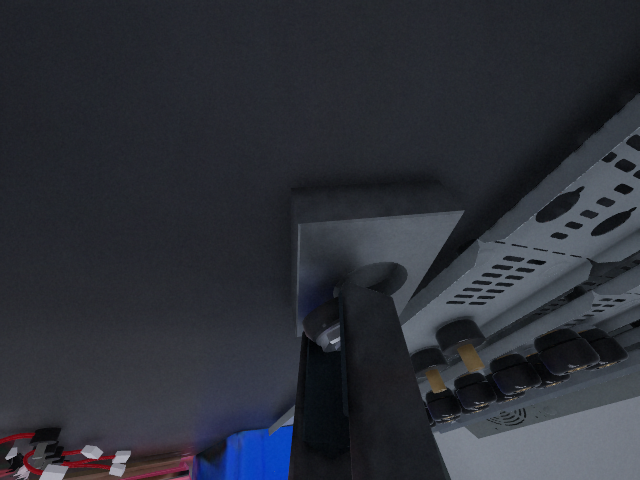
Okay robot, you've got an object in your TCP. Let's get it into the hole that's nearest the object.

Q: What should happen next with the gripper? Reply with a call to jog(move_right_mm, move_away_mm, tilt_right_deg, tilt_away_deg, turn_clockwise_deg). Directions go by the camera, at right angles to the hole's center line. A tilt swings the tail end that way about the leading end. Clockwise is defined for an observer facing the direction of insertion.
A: jog(18.7, -4.4, -10, -8, 0)
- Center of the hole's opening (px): (370, 286)
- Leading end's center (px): (333, 311)
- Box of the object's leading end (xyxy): [302, 292, 363, 328]
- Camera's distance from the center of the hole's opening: 11.9 cm
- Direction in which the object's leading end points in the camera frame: [-0.39, -0.74, 0.54]
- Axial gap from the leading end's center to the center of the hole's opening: 4 mm
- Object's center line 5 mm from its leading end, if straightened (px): (336, 322)
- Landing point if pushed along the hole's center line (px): (331, 302)
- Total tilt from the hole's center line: 13 degrees
